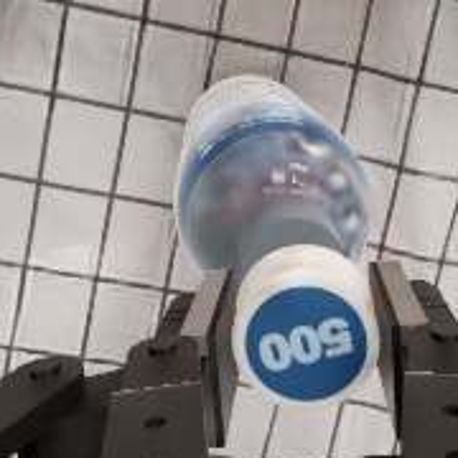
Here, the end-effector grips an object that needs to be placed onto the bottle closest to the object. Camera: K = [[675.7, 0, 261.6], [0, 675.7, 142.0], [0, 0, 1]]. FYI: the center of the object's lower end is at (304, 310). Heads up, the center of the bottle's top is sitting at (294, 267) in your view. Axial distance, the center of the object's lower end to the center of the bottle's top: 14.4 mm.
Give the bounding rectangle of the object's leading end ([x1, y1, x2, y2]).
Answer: [236, 244, 373, 374]

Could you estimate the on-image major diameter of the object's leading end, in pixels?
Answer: 138 px

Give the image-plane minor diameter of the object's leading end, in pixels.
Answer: 129 px

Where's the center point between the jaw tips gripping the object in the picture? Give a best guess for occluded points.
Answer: (304, 316)

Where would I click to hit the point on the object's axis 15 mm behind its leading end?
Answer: (305, 339)

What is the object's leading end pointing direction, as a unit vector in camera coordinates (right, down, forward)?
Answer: [0.05, -0.16, 0.99]

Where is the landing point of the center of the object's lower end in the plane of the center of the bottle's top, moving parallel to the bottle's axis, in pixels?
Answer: (296, 286)

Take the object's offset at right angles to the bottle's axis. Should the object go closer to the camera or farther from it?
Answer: Closer

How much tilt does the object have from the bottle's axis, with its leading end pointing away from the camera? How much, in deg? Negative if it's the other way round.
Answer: 4

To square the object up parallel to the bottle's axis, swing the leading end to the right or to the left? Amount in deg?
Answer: Left, 6°
